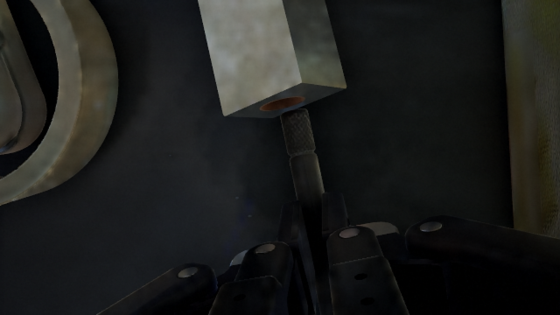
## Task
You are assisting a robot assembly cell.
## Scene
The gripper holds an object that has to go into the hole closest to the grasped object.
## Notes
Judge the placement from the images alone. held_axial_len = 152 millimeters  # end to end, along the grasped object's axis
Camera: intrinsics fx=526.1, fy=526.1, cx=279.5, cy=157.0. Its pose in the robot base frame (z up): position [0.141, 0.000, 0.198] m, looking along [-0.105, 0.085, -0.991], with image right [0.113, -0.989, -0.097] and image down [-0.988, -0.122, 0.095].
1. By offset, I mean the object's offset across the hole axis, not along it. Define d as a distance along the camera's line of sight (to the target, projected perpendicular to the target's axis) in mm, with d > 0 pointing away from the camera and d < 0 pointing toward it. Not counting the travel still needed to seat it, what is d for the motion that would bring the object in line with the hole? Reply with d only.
-8.3
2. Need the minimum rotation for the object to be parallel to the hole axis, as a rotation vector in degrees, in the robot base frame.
[-1, 3, 2]
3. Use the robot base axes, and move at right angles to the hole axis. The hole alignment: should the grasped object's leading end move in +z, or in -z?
+z
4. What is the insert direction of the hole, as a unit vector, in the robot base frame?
[0.91, 0.35, -0.20]
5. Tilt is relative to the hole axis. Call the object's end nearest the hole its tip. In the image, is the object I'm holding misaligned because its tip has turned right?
Yes
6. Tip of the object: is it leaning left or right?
Right.
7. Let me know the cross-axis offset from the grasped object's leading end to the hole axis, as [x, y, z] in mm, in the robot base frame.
[0.8, 2.7, 8.3]
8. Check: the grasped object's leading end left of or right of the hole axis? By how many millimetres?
Right, 2.9 mm
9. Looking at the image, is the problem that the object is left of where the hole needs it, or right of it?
It's right of it.
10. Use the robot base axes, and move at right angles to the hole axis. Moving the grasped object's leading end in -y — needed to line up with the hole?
No
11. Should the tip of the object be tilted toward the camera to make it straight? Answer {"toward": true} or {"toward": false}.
{"toward": false}
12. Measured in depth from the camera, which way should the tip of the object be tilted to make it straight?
Away from the camera
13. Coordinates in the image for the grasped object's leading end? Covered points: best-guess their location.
(293, 111)
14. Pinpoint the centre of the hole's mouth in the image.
(282, 103)
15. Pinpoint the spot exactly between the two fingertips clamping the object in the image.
(318, 225)
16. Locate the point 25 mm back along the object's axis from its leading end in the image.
(308, 186)
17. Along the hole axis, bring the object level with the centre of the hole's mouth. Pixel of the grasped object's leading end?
(292, 107)
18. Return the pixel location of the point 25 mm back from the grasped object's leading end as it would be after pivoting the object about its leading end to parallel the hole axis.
(311, 186)
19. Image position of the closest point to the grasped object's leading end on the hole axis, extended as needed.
(283, 107)
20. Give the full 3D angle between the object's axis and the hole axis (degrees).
4.0°
